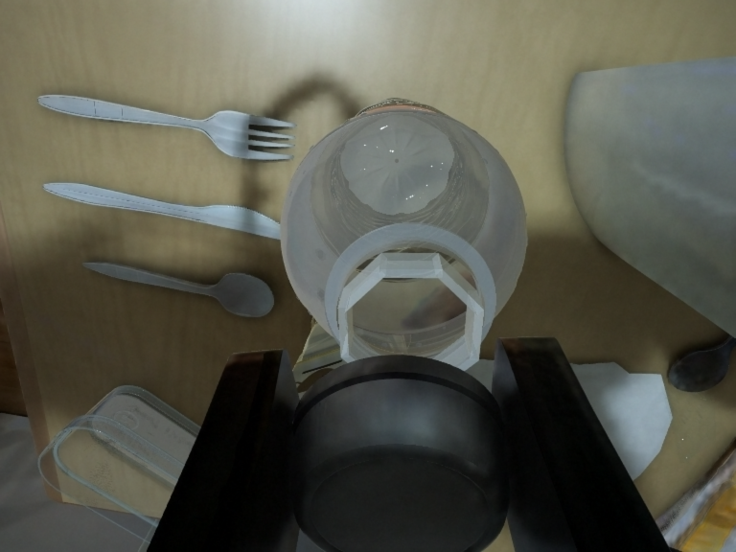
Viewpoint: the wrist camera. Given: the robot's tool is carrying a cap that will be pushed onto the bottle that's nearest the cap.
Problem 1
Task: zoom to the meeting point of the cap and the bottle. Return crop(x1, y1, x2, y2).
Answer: crop(190, 150, 580, 540)
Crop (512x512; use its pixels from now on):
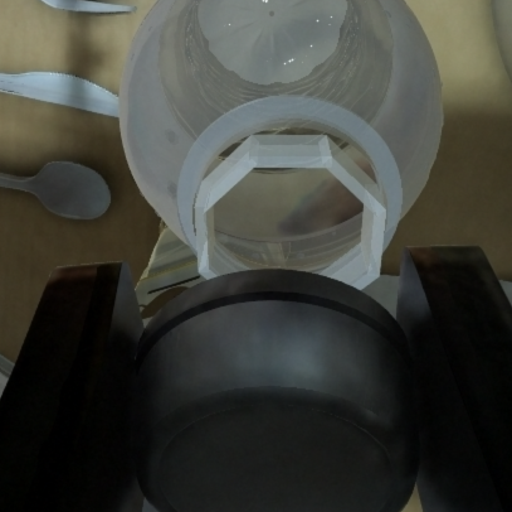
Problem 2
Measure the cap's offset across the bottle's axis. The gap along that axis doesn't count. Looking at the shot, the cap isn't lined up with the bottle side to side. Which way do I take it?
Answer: Right
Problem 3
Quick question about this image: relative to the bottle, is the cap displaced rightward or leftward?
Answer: It's displaced leftward.
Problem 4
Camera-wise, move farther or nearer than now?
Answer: Nearer
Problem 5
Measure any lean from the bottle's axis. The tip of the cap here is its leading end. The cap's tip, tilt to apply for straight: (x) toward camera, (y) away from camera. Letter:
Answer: y
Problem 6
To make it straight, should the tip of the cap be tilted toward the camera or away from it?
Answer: The tip should be tilted 5° away from the camera.
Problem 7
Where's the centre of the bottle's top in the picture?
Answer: (288, 243)
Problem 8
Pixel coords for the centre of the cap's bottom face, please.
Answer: (272, 377)
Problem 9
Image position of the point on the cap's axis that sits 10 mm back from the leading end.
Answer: (273, 468)
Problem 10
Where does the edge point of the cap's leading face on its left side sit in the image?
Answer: (134, 377)
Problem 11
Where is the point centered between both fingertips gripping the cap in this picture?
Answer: (266, 320)
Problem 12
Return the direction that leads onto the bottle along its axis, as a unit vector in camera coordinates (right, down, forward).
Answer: [0.06, -0.41, 0.91]
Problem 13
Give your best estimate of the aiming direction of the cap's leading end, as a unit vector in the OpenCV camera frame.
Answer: [0.05, -0.48, 0.87]
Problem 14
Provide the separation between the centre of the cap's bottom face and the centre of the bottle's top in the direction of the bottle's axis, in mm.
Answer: 13 mm
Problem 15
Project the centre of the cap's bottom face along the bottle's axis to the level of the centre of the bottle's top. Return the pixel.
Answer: (271, 299)
